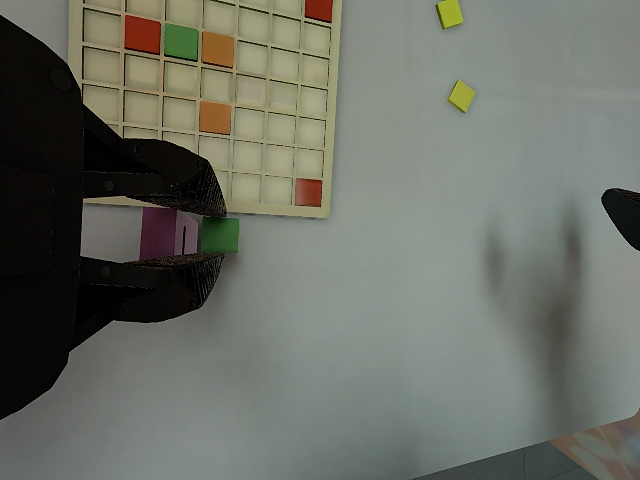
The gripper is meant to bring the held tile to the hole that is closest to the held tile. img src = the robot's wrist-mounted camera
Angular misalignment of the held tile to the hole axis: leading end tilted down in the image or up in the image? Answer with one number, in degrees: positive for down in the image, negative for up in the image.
0

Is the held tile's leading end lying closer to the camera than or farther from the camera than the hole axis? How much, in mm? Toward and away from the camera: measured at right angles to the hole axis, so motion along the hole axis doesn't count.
Unclear from this view: somewhere between 10.0 mm closer and 3.0 mm farther. A closer look or another angle would help.

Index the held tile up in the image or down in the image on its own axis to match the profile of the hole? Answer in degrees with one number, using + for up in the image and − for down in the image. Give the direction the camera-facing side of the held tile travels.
5

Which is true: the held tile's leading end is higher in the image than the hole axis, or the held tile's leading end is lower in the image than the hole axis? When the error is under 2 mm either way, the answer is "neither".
higher

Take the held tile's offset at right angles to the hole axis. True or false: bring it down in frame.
True
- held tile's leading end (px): [202, 233]
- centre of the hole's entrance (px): [183, 246]
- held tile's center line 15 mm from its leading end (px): [224, 235]
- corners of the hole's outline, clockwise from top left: [183, 227], [185, 228], [183, 265], [181, 265]
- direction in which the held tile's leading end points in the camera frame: [-0.99, -0.05, -0.16]
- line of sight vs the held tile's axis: 76 degrees
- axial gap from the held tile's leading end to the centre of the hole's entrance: 13.3 mm
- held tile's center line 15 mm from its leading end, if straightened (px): [224, 235]
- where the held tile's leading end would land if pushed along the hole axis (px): [182, 233]
